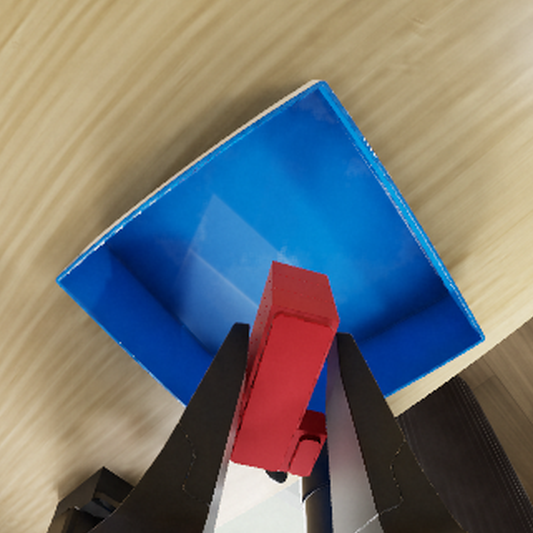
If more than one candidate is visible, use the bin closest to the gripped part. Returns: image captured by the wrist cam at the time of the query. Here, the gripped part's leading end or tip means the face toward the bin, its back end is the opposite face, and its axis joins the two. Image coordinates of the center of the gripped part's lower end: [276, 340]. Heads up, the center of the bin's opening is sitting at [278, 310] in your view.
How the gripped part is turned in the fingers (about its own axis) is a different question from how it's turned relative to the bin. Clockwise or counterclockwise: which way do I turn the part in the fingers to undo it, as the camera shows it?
counterclockwise
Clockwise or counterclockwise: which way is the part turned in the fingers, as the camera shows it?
clockwise
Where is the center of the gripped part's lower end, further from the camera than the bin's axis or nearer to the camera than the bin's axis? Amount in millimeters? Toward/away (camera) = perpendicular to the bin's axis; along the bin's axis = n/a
nearer, 0.4 mm
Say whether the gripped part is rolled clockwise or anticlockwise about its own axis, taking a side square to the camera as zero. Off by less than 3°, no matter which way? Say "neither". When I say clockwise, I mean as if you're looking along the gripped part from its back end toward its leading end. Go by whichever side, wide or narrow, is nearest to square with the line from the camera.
clockwise
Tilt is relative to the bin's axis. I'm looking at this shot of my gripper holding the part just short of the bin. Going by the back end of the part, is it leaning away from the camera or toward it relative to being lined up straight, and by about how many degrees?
Toward the camera, 3.2°
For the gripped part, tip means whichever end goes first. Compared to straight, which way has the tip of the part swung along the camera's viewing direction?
Away from the camera
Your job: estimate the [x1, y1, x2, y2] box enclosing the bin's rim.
[60, 74, 482, 466]
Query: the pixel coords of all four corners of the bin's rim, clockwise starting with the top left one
[60, 280], [315, 74], [482, 338], [253, 466]
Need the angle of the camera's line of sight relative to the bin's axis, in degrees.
28.6°
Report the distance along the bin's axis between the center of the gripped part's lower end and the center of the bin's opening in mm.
19.7 mm
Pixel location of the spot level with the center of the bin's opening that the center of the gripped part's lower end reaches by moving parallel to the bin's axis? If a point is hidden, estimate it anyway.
[276, 309]
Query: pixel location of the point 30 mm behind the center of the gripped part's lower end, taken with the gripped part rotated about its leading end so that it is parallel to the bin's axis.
[276, 406]
